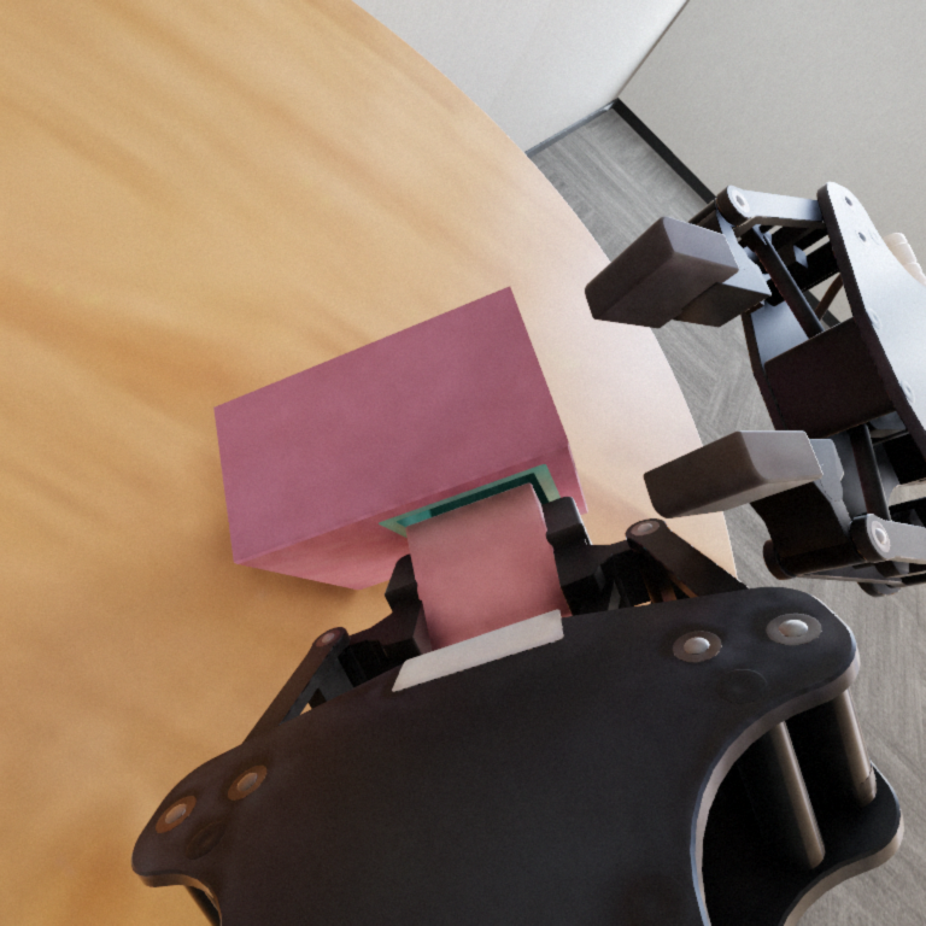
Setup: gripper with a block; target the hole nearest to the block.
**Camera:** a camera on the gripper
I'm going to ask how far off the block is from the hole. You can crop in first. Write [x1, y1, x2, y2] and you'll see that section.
[320, 440, 610, 730]
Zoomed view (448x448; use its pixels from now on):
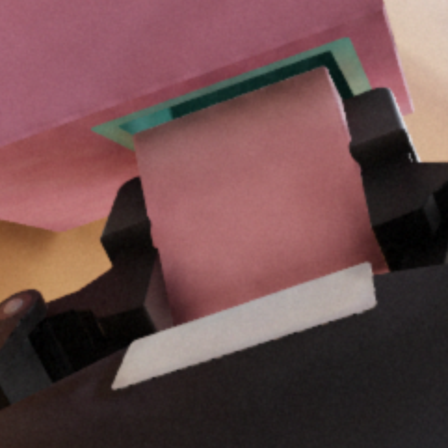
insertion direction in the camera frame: [-0.27, -0.89, 0.36]
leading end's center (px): (253,135)
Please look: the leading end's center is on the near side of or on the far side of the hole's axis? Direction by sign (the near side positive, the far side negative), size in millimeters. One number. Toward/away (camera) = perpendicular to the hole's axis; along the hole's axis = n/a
-3
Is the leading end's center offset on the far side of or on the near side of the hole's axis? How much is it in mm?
3 mm to the far side
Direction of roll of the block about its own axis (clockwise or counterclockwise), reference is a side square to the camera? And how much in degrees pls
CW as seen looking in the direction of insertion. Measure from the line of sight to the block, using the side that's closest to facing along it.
9 deg counterclockwise
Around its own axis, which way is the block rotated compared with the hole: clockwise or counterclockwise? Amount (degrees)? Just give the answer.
0 deg
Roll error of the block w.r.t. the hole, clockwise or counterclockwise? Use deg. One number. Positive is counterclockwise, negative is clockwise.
0
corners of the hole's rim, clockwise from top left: (116,126), (330,50), (358,102), (183,162)
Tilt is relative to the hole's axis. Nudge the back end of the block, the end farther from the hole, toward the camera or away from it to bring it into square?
Away from it
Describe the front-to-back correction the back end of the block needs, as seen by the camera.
Leaning away from the camera
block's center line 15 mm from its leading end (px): (278,225)
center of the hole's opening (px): (247,113)
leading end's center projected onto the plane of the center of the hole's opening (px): (248,118)
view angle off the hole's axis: 74 deg
